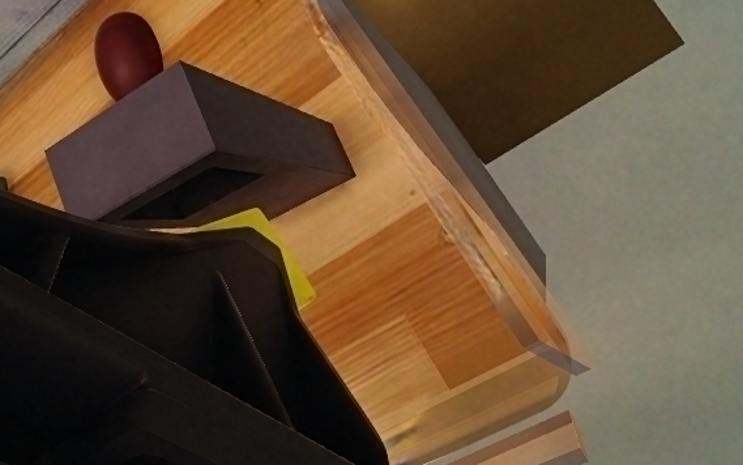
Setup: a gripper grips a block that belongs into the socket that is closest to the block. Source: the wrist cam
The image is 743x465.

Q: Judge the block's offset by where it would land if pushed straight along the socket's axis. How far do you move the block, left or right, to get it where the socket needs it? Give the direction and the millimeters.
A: 5 mm right
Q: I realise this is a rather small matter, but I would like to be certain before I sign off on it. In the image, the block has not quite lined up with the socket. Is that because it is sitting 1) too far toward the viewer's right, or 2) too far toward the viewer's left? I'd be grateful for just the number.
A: 2
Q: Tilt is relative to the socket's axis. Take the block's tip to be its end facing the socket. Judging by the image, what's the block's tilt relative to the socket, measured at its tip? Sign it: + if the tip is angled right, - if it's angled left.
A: -9.7°
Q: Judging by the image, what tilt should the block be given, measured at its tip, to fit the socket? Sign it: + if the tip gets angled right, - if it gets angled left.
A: 9.7°
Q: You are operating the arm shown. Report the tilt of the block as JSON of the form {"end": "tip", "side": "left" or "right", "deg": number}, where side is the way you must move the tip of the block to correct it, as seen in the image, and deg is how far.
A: {"end": "tip", "side": "right", "deg": 9.7}
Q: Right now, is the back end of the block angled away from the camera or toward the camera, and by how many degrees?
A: Toward the camera, 2.5 degrees
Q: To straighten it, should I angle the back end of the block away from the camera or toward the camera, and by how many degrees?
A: Away from the camera, 2.5 degrees
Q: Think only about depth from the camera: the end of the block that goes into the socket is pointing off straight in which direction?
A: Away from the camera
